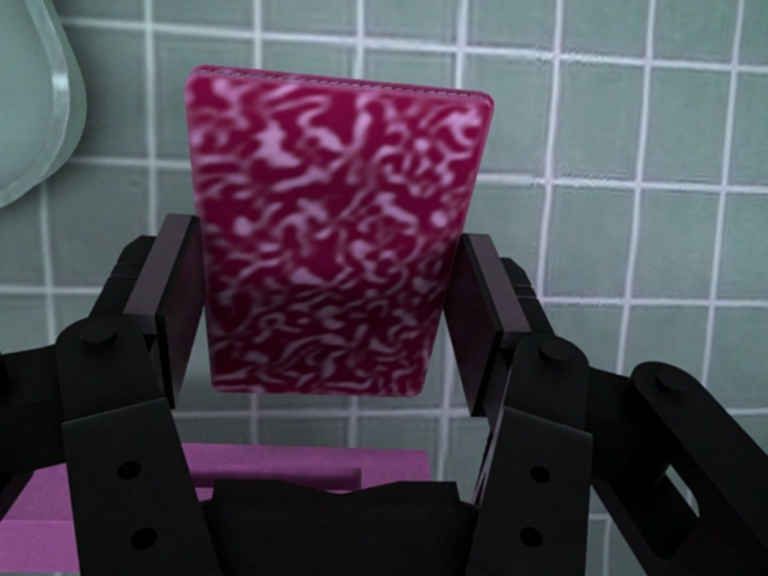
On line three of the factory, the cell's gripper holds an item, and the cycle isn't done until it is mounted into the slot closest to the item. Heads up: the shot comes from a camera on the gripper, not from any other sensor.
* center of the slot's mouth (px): (257, 477)
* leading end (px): (318, 392)
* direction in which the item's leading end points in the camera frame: [-0.13, 0.75, 0.64]
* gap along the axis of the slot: 3.24 cm
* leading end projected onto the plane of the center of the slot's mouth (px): (311, 458)
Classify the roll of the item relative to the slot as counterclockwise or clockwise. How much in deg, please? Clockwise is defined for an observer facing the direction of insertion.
0 degrees
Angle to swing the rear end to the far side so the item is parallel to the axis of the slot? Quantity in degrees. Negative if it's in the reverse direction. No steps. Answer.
-1
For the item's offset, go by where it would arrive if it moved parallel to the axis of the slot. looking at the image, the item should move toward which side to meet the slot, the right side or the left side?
the left side
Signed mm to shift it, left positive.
16.1 mm
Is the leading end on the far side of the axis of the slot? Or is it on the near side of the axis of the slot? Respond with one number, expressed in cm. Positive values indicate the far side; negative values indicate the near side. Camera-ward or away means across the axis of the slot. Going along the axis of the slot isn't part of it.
0.67
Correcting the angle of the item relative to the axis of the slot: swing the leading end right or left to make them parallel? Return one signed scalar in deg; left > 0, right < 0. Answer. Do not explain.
1
